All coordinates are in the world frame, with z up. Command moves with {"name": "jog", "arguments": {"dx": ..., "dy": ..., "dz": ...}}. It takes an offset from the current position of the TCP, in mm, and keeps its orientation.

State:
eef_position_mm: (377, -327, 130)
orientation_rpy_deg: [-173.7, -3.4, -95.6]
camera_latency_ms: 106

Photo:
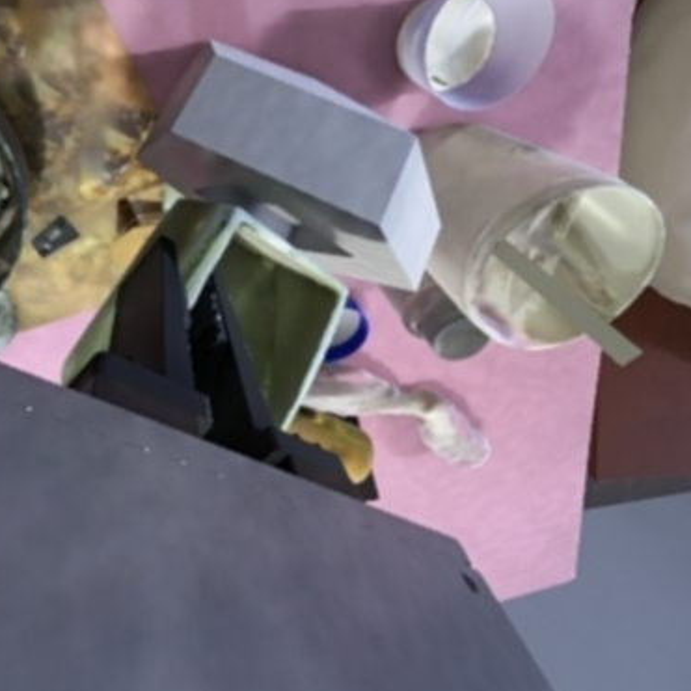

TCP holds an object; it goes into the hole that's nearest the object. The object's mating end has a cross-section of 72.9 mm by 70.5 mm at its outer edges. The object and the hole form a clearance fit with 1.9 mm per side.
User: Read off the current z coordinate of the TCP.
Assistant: 130 mm
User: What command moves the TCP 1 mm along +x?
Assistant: {"name": "jog", "arguments": {"dx": 1, "dy": 0, "dz": 0}}
